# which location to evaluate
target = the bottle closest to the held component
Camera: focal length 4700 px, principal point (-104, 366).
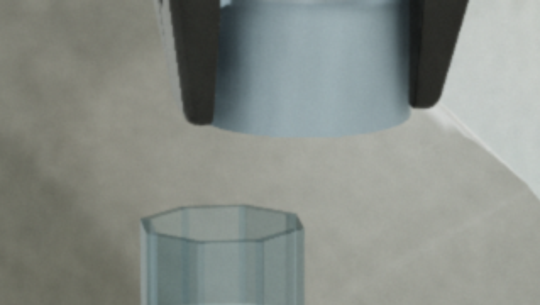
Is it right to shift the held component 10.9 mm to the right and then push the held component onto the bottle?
Not yet. That move goes the wrong way. Shift the held component 10.9 mm to the left. Then slide it straight on.
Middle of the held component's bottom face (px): (303, 113)
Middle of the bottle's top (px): (221, 223)
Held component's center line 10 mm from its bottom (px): (303, 39)
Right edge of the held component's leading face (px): (411, 113)
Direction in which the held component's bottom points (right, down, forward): [0.01, 0.96, 0.28]
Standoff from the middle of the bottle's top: 15.2 mm
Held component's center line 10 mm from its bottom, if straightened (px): (303, 39)
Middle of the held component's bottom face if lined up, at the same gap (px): (221, 112)
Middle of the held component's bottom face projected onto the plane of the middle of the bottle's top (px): (302, 223)
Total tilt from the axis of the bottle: 1°
